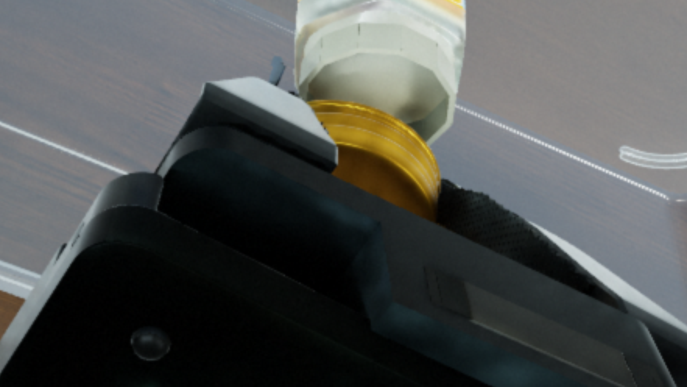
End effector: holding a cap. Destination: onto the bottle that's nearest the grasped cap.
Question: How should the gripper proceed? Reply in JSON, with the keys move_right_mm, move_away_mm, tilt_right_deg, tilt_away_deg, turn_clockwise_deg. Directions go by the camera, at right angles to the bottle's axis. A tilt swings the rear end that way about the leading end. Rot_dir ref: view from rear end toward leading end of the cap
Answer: {"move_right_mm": 7.0, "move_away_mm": 1.3, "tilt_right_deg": 4, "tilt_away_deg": 5, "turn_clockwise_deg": 0}
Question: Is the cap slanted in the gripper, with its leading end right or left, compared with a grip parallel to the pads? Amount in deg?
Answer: Unclear from this view: somewhere between 61° left and 19° right. A closer look or another angle would help.
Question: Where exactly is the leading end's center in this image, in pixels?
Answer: (339, 175)
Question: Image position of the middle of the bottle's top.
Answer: (376, 105)
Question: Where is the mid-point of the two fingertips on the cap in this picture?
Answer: (342, 150)
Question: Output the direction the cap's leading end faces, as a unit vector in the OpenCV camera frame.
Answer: [0.15, -0.58, 0.80]
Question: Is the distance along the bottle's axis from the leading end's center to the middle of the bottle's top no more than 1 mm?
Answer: No
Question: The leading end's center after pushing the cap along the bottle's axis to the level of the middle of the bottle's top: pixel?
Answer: (344, 99)
